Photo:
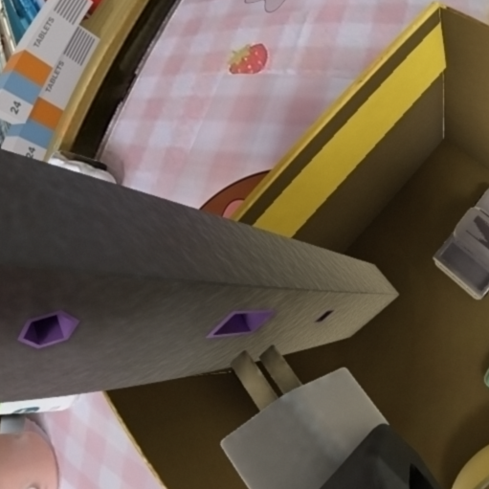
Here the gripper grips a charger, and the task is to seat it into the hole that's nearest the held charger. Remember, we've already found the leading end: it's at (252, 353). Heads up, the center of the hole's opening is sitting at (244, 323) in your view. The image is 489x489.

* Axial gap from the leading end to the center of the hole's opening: 5 mm
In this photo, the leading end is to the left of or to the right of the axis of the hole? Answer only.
Left
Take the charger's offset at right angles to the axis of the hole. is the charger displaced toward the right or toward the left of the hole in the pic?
toward the left
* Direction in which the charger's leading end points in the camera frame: [-0.55, -0.71, 0.44]
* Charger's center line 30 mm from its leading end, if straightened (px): (317, 448)
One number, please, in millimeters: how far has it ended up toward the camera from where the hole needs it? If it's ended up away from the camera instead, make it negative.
-10 mm
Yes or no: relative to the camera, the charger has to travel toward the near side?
Yes
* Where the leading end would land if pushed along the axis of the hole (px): (242, 338)
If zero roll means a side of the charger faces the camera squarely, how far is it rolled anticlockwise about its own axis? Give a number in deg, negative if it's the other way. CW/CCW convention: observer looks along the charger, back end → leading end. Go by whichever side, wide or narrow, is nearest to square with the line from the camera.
+33.9
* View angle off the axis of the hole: 71.8°
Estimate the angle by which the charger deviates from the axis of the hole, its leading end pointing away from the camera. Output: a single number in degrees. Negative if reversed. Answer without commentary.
+1.0
